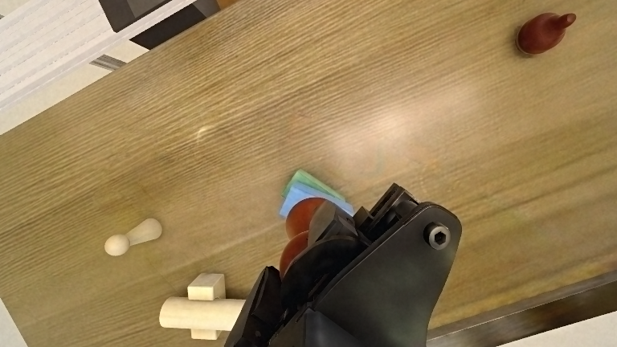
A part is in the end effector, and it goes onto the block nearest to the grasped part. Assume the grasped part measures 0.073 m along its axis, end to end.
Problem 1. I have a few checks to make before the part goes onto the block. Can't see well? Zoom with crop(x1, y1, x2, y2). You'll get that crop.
crop(240, 150, 400, 310)
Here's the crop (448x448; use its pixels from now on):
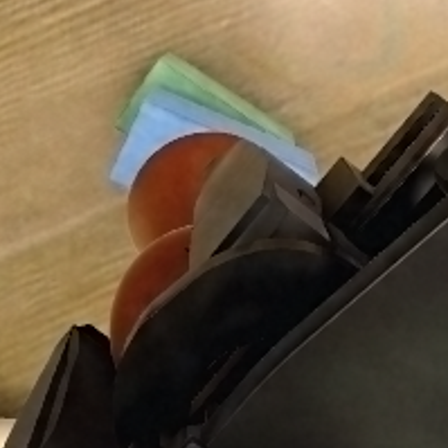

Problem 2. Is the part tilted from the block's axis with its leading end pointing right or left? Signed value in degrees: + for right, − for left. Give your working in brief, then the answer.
Leading end at [211, 212]
10 mm back along its center line: [211, 227]
If it were straight, that would be at [208, 226]
The difference has a component of 3.0 px right
At about 4.5 px/mm, that's 3.0 / 4.5 = 0.7 mm
Its tail end leans asin(0.7 / 10) = 4° that way, so its leading end points left
=> -4

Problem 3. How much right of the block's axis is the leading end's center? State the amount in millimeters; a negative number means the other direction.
2.0

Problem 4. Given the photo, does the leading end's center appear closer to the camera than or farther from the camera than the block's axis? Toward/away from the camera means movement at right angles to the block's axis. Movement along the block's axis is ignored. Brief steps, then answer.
Leading end at [211, 212], block at [211, 179]
Gap along the axis ≈ 52.9 mm
Pushed straight on, it lands at [223, 158]
Its miss has a component of 22.8 px closer to the camera
Scale that way ≈ 3.16 px/mm
Offset = 22.8 / 3.16 = 7.2 mm
=> closer

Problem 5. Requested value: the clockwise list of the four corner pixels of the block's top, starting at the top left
[139, 98], [321, 175], [283, 259], [105, 182]

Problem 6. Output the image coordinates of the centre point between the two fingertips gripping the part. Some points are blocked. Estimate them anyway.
[197, 287]

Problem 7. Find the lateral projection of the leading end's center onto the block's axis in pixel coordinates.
[196, 238]
